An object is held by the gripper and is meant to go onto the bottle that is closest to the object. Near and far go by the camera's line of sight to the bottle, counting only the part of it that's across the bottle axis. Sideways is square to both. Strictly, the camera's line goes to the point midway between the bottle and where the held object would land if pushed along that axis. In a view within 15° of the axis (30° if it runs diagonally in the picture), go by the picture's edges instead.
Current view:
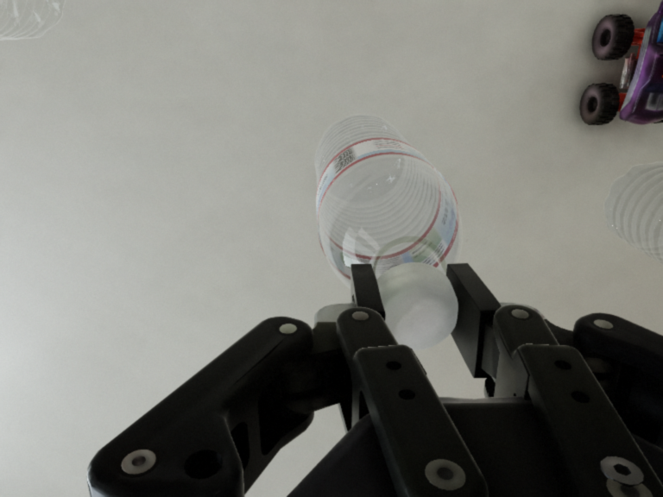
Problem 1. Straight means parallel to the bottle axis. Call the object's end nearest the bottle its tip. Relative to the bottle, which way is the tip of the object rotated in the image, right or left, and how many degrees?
Right, 3 degrees

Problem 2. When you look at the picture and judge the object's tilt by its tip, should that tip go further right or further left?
The tip should go further left.

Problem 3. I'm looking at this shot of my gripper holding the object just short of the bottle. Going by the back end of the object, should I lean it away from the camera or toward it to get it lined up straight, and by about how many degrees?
Toward the camera, 4°

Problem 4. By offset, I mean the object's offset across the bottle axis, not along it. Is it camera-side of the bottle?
No.

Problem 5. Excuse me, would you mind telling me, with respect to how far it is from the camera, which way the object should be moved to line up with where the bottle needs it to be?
Nearer the camera

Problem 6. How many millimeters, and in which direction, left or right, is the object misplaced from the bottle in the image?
3.0 mm, left
